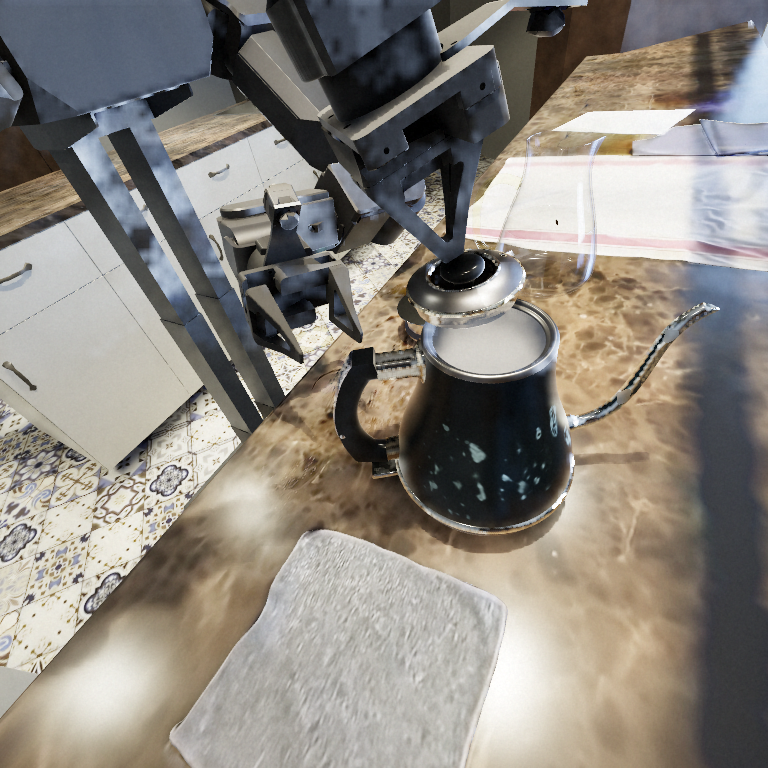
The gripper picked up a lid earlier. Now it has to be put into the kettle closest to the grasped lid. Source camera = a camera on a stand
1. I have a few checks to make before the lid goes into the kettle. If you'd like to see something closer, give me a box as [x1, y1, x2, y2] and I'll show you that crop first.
[330, 130, 630, 430]
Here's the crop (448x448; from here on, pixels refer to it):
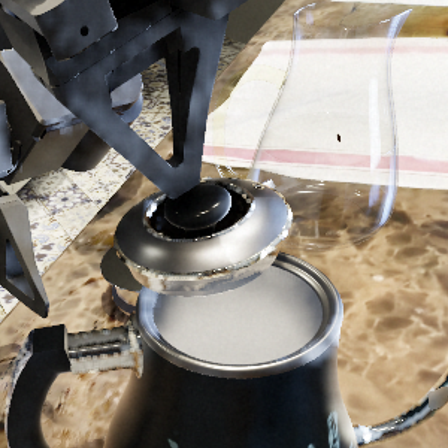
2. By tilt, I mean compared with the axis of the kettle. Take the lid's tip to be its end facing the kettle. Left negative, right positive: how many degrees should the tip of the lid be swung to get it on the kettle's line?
-6°
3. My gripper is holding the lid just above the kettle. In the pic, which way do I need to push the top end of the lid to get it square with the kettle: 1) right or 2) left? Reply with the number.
1
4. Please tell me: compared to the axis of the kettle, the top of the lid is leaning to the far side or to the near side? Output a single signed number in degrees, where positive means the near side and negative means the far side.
1
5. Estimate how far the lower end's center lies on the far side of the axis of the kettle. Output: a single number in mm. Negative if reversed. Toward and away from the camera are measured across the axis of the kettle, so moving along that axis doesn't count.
21
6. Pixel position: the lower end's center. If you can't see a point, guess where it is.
x=202, y=250
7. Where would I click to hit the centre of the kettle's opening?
x=235, y=300
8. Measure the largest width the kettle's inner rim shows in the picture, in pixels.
191
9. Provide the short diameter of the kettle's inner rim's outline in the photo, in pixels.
116
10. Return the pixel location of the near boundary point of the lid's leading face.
x=199, y=297
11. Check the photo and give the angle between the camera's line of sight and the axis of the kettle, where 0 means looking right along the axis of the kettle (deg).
52
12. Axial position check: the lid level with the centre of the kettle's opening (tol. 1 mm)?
no
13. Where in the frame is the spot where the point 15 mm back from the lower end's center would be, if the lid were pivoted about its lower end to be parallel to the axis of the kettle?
x=202, y=222
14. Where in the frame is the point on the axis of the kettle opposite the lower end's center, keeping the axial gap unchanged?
x=236, y=277
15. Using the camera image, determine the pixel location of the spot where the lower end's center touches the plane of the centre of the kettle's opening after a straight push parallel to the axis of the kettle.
x=201, y=273
